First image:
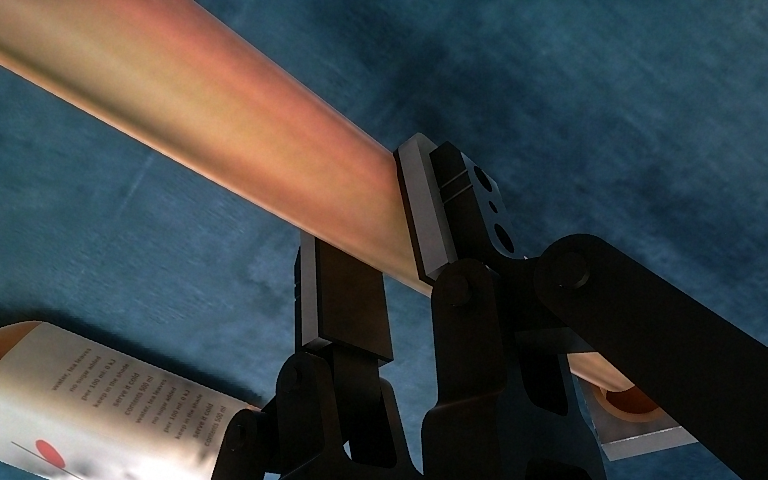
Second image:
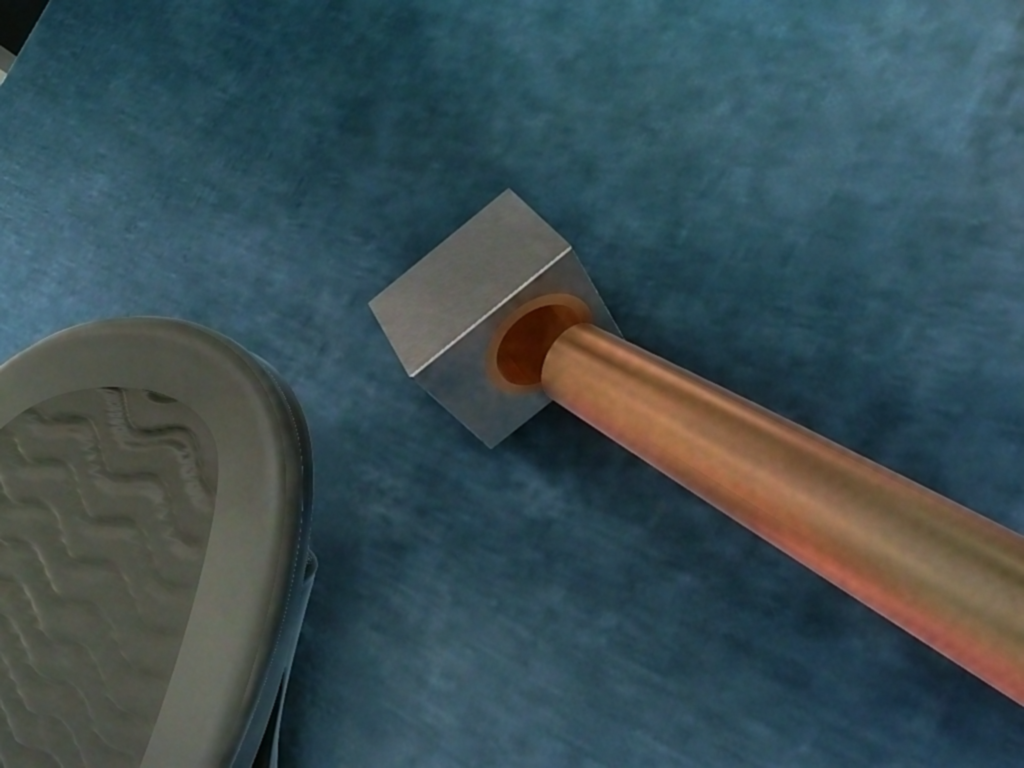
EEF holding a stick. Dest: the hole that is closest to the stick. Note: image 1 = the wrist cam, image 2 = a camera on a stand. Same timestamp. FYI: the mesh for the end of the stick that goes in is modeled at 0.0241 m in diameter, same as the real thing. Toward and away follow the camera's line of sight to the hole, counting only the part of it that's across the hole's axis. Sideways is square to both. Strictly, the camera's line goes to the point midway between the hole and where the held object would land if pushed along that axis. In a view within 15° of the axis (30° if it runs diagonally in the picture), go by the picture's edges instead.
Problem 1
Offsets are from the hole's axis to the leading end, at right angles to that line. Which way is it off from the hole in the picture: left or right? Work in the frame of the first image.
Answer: Left
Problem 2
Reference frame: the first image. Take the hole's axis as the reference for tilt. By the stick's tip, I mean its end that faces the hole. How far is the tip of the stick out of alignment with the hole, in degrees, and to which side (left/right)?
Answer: 16 degrees, right
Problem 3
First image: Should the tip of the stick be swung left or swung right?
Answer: It should be swung left.
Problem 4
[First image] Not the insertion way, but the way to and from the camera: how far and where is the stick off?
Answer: 6.5 mm too far from the camera
